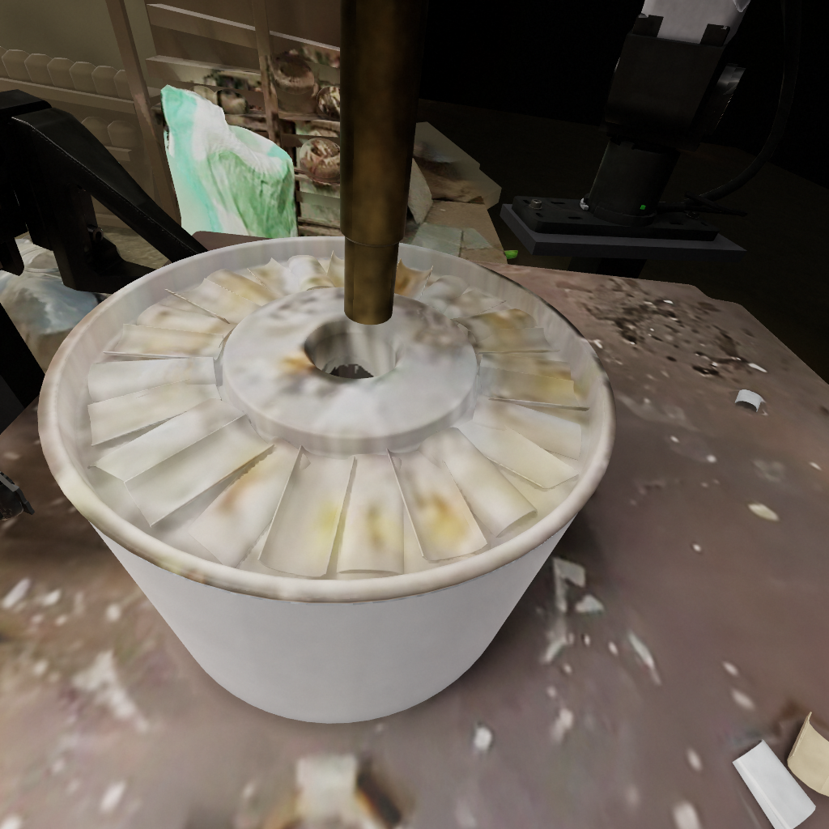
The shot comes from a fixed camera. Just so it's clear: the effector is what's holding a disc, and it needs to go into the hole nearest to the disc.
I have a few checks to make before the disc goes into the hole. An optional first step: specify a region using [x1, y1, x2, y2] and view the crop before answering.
[140, 60, 490, 410]
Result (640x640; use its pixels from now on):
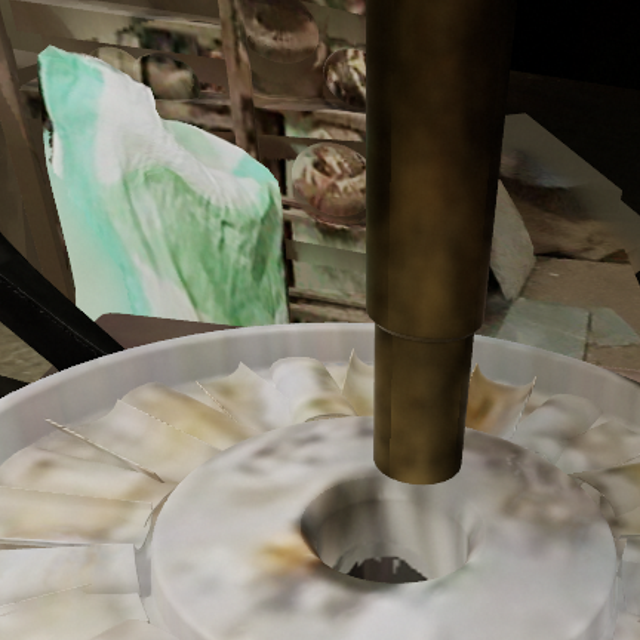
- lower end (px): [417, 461]
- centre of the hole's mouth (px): [394, 524]
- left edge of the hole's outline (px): [303, 519]
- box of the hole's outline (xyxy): [302, 476, 482, 580]
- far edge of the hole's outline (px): [396, 476]
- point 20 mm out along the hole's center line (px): [396, 391]
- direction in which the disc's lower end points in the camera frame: [-0.12, 0.72, 0.69]
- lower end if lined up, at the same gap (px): [394, 504]
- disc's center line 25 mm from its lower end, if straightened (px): [424, 290]
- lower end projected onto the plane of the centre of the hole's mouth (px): [416, 480]

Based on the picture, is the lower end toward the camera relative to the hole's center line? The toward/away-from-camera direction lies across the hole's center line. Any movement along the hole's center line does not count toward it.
no

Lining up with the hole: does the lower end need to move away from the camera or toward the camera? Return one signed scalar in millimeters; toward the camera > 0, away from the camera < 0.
11.7

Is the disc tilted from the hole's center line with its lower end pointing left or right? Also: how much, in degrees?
1° left
